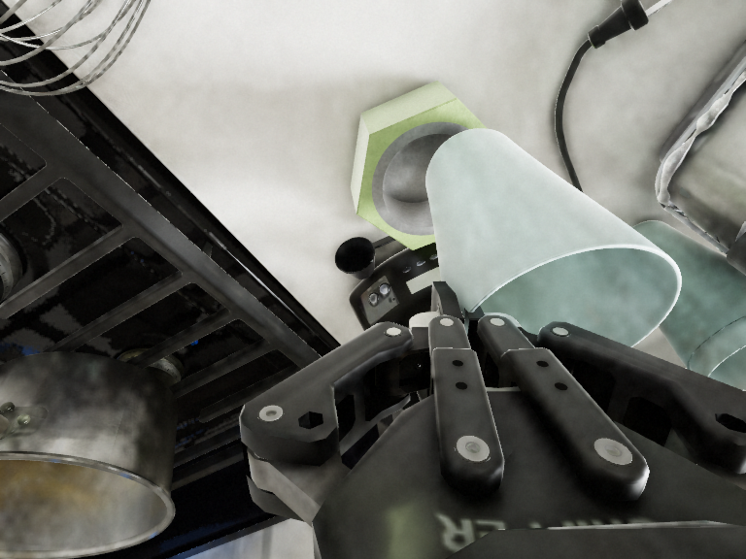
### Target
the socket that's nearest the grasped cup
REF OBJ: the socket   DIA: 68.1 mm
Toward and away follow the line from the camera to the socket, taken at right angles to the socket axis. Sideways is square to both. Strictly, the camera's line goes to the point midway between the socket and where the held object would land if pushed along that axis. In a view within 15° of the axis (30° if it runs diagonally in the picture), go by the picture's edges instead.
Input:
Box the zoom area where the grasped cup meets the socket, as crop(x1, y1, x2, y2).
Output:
crop(280, 80, 680, 480)
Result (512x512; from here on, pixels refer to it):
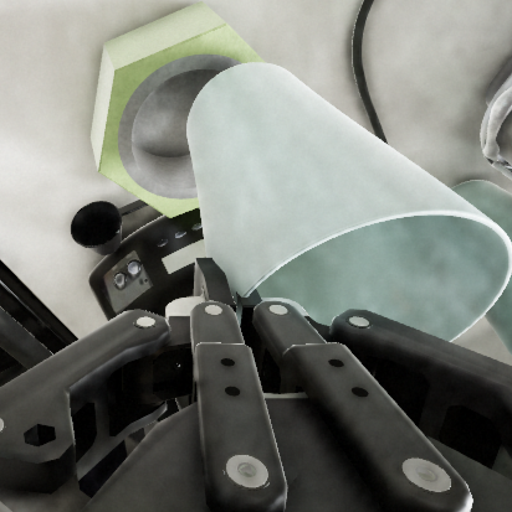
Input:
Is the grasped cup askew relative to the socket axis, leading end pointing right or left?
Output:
right
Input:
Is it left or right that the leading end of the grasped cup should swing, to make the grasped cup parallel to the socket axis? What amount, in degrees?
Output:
left, 4.2 deg
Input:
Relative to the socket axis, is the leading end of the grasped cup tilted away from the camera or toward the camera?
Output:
toward
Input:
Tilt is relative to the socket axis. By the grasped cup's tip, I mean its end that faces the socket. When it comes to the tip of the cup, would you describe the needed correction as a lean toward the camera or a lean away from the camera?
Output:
Away
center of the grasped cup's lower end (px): [242, 116]
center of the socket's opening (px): [194, 134]
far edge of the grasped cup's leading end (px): [265, 153]
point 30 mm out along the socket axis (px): [210, 161]
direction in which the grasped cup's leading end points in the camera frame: [-0.11, -0.70, 0.70]
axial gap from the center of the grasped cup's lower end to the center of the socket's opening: 11.1 mm
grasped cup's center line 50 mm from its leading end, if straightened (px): [282, 166]
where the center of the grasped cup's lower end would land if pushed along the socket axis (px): [235, 107]
